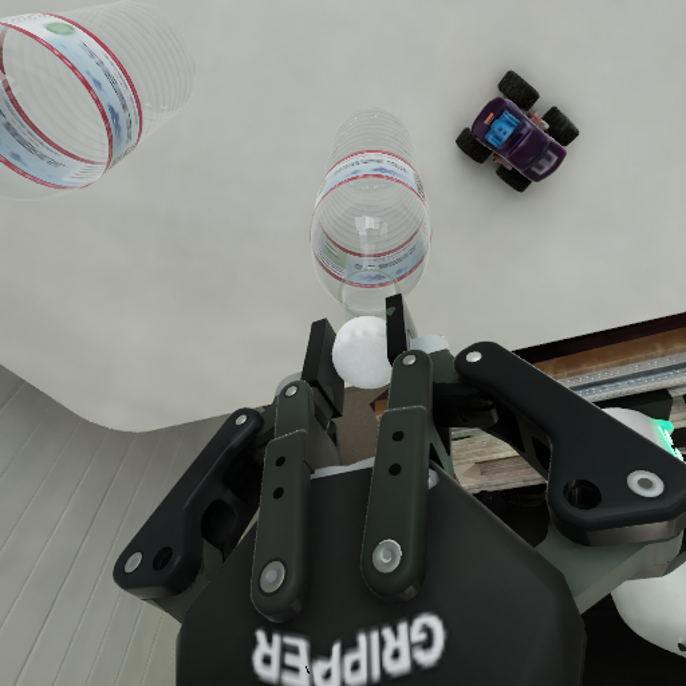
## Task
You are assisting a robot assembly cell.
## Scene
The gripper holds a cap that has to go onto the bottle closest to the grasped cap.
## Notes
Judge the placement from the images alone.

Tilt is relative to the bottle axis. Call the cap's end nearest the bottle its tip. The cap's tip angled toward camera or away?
away

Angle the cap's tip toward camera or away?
toward

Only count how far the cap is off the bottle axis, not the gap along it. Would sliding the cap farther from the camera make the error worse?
Yes

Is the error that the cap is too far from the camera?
Yes

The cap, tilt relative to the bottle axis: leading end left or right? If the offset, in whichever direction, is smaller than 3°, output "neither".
right

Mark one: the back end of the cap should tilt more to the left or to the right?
right

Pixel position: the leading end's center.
(369, 347)

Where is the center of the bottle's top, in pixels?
(368, 310)

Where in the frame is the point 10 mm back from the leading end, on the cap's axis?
(366, 359)

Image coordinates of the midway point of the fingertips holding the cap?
(366, 327)

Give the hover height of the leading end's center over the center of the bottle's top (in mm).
13.3

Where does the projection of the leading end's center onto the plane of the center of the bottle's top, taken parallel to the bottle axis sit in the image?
(368, 325)

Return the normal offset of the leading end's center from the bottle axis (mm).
8.8
